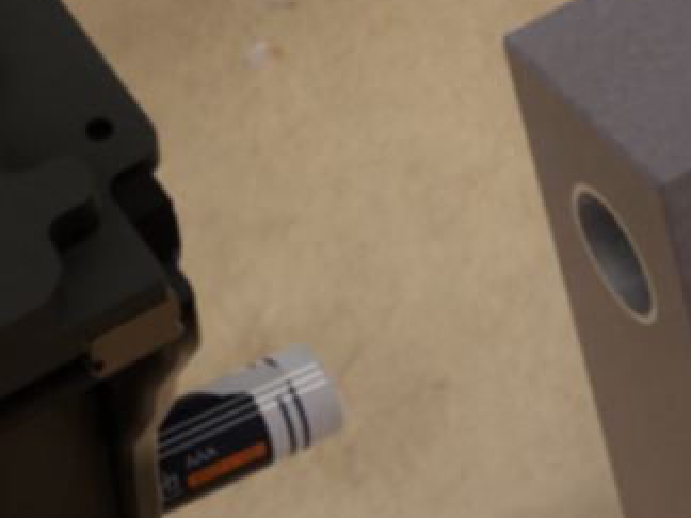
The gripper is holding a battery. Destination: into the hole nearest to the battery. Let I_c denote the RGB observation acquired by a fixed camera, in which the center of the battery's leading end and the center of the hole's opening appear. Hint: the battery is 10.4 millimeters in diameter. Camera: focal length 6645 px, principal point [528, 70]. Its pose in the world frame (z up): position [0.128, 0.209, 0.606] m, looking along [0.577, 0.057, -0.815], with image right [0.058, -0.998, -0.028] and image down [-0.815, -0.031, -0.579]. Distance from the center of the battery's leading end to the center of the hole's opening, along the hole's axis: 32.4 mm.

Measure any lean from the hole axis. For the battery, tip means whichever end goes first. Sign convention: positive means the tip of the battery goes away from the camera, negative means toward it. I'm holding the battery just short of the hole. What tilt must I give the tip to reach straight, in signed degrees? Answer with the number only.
-4

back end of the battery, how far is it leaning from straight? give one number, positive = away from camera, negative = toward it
-4°

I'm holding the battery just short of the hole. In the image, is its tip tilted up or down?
Down

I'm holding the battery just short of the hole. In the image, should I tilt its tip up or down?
Up

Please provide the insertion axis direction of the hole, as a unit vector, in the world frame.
[0.58, -0.82, 0.00]

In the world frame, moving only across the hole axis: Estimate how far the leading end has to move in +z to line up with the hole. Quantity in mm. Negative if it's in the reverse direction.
5.1

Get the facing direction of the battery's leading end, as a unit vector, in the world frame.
[0.56, -0.82, -0.09]

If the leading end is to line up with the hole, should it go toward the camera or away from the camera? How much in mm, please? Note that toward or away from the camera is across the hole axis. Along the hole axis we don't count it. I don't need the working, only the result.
7.2 mm toward
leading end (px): [321, 387]
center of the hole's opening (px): [614, 254]
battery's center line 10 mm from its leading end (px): [237, 426]
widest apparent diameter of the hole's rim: 140 px
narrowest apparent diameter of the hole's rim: 40 px
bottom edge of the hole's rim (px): [647, 316]
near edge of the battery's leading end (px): [335, 379]
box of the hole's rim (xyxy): [576, 191, 651, 316]
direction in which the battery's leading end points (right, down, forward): [0.85, -0.38, 0.35]
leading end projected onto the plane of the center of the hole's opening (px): [587, 245]
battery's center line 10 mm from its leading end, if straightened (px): [238, 431]
